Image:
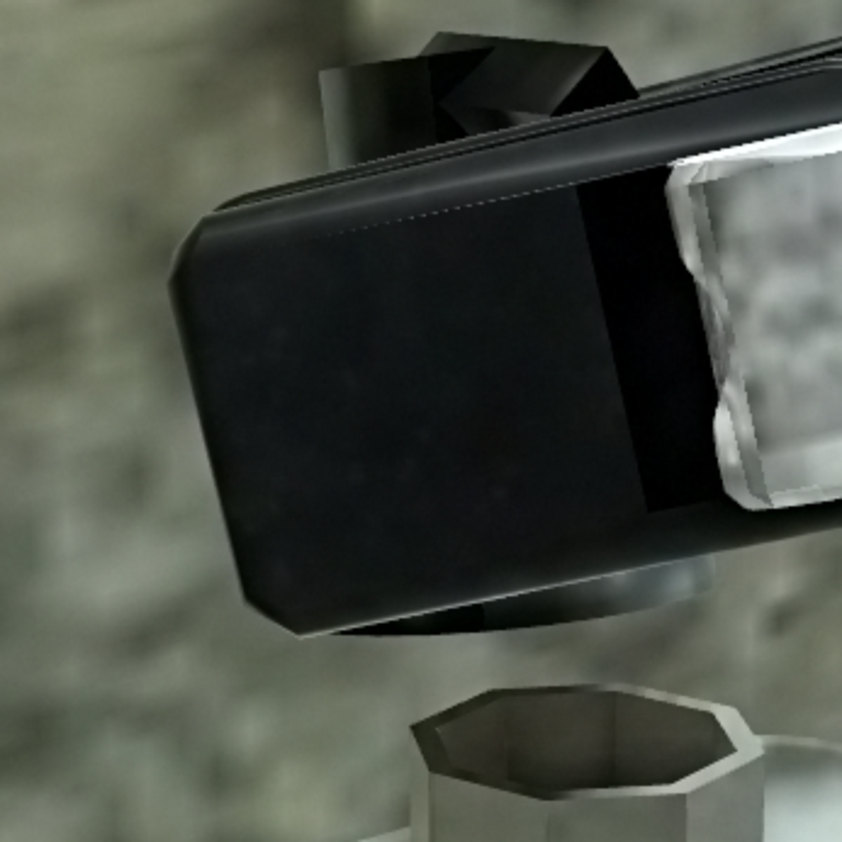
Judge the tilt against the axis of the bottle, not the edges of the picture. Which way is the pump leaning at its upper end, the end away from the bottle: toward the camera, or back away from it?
Back away from it

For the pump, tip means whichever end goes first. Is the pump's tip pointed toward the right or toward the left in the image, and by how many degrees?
Toward the right, 7°

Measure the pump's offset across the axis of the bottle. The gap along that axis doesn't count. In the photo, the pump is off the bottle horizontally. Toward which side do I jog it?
The right side

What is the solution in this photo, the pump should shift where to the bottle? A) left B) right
B
